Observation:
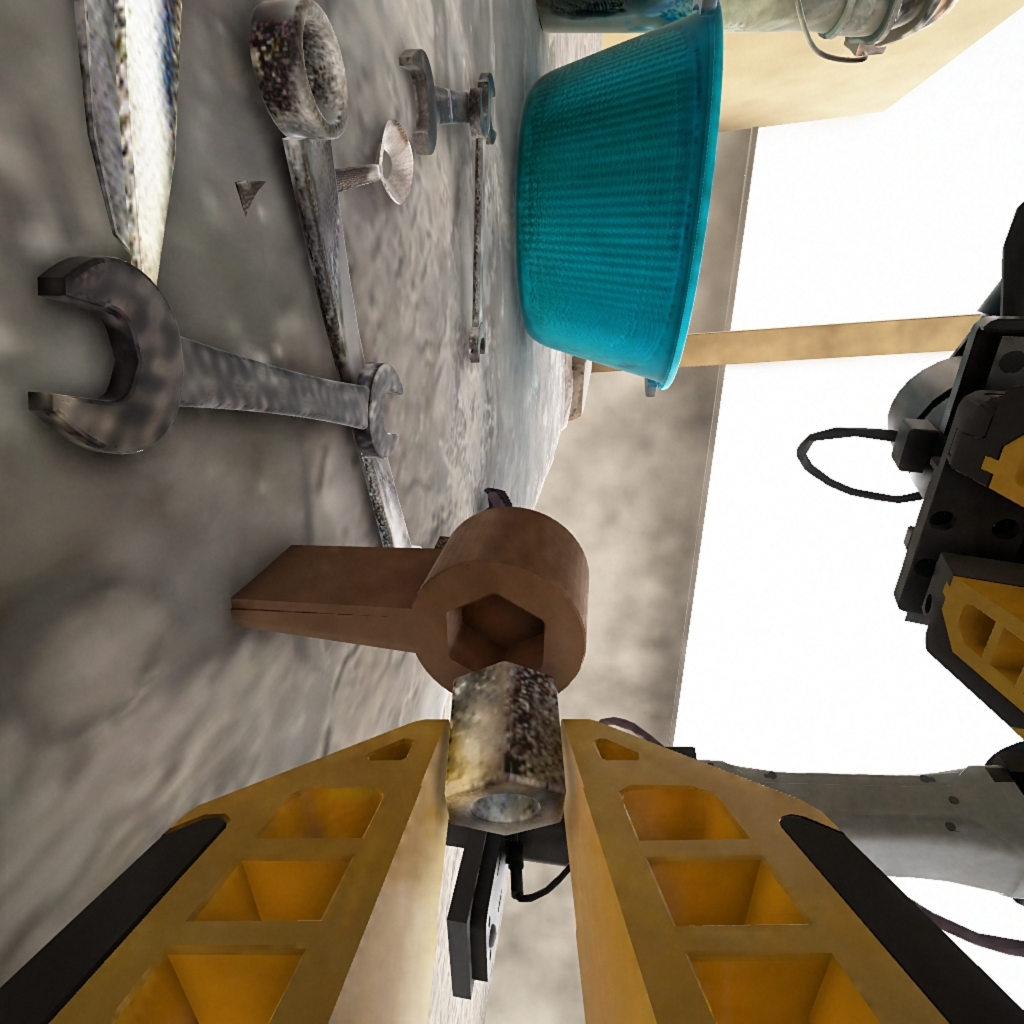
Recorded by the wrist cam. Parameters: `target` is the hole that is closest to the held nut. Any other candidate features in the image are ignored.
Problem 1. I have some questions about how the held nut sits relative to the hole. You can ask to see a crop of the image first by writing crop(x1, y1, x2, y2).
crop(270, 490, 670, 890)
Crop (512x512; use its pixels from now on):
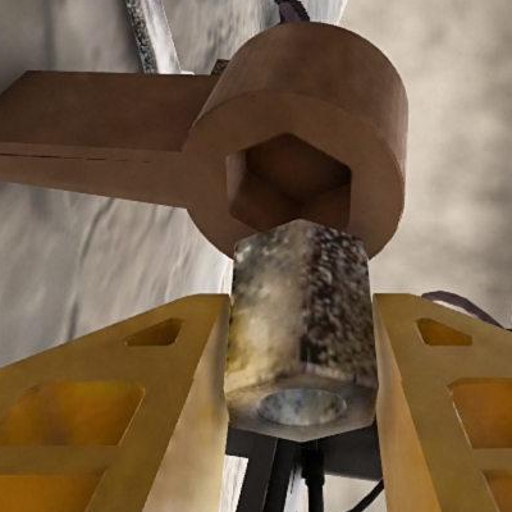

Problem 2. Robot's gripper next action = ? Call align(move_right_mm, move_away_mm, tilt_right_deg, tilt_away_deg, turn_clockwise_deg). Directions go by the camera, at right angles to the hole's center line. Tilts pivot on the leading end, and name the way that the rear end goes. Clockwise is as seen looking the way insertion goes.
align(-4.2, -3.4, -12, -13, 0)
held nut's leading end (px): (300, 262)
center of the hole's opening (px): (288, 192)
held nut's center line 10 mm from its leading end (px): (301, 334)
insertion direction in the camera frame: [0.15, -0.40, 0.90]
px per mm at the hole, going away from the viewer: 5.5
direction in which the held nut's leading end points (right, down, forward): [-0.01, -0.63, 0.77]
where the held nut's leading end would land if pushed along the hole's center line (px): (311, 217)
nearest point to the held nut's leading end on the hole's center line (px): (275, 235)
